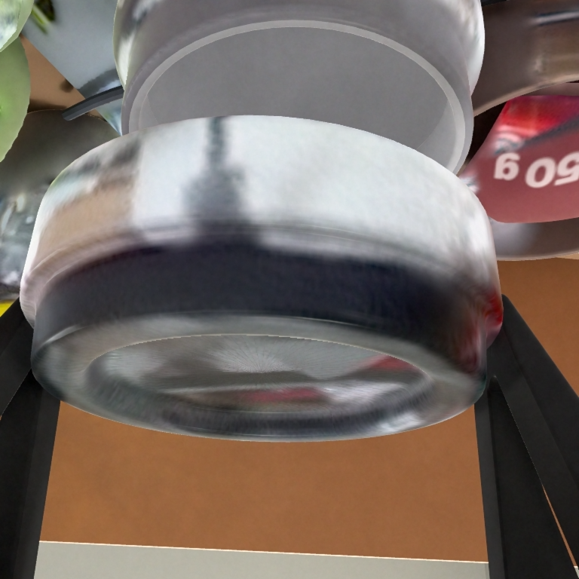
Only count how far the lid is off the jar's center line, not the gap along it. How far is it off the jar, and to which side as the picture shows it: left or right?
6 mm to the left
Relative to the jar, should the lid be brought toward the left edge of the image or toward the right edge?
It should be brought toward the right edge.
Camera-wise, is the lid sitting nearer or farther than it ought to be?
nearer
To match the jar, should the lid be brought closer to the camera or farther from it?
Farther
